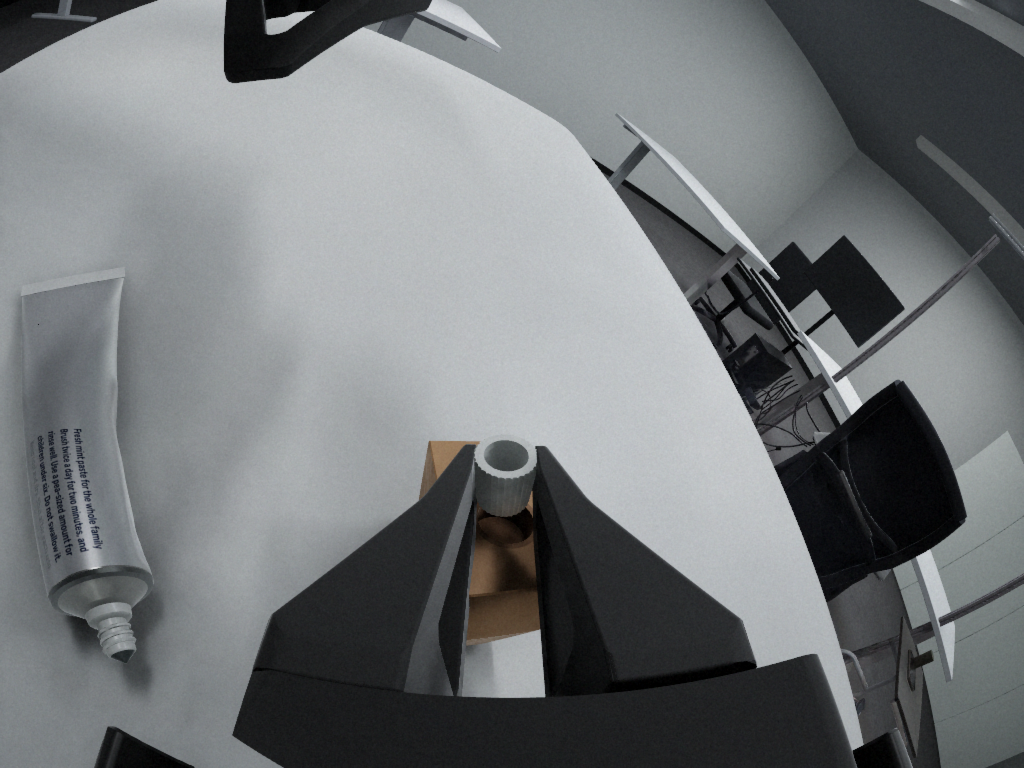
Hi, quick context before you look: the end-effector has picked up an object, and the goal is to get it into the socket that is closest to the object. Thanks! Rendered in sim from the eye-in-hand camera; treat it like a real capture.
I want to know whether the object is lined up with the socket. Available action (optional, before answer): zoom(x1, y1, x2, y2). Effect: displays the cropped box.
zoom(430, 430, 590, 590)
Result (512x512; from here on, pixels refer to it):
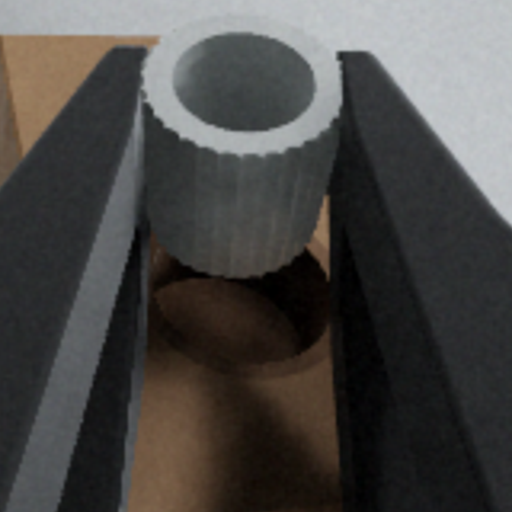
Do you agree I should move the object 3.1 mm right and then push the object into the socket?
Not yet. Tilt the object's rear end 10 degrees right and 3 degrees farther from the camera, pivoting on its leading end. Then make that move, and push it straight in.
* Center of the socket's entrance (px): (243, 286)
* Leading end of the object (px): (231, 217)
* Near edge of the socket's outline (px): (217, 356)
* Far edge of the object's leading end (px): (254, 158)
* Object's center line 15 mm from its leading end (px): (243, 91)
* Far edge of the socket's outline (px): (267, 223)
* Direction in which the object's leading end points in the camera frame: [-0.07, 0.82, 0.57]
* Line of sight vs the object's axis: 41 degrees
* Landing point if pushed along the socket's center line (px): (209, 278)
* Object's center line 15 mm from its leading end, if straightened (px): (277, 94)
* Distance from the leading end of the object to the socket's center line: 3.1 mm
